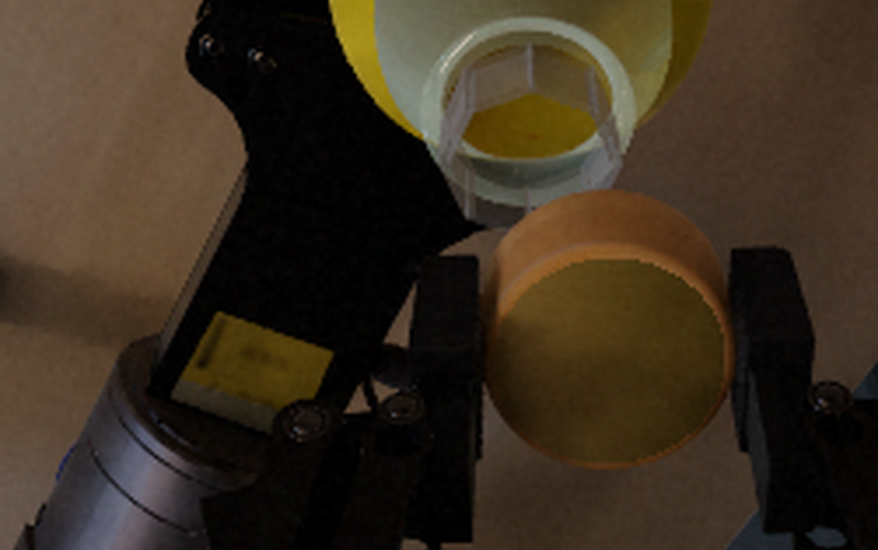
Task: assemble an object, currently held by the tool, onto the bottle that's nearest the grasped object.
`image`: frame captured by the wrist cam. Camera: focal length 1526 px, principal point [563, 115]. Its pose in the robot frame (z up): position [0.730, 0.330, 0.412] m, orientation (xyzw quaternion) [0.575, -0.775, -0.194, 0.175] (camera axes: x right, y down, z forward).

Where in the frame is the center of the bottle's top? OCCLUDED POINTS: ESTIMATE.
[531, 164]
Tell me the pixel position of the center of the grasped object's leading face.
[603, 301]
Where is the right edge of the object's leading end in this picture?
[725, 291]
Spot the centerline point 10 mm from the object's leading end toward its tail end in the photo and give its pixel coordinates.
[607, 338]
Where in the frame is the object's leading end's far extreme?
[611, 408]
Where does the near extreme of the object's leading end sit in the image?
[594, 188]
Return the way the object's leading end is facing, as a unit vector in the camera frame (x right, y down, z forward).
[-0.02, -0.34, 0.94]
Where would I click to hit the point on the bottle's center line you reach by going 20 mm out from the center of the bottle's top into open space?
[535, 245]
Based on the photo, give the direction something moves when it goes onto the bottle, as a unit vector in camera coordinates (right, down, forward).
[-0.05, -0.50, 0.86]
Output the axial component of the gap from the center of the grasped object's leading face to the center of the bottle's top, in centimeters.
2.63
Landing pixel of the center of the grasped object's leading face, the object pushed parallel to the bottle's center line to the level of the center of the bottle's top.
[590, 189]
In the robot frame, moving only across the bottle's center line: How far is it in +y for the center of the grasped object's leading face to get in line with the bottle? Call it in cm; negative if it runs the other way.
+0.68
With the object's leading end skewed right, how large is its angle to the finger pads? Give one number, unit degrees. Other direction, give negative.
-0.1
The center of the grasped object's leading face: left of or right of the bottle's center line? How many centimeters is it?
0.81 cm right
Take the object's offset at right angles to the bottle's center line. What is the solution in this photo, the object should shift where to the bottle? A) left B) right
A
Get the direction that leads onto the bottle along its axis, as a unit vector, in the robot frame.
[0.00, 0.00, -1.00]
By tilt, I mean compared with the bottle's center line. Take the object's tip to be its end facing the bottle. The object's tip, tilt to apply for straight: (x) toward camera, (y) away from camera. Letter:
x
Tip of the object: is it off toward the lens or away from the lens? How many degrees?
Away from the lens, 10.6°
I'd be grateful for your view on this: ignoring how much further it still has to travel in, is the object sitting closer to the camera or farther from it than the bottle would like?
farther
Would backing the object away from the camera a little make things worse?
Yes
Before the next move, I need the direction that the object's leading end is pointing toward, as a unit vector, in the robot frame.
[-0.18, 0.03, -0.98]
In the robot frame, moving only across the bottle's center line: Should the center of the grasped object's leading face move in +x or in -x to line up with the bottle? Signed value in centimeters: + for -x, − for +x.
-0.67
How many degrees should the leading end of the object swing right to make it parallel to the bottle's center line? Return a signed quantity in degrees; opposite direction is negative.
-0.6
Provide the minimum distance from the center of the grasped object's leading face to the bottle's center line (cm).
0.96
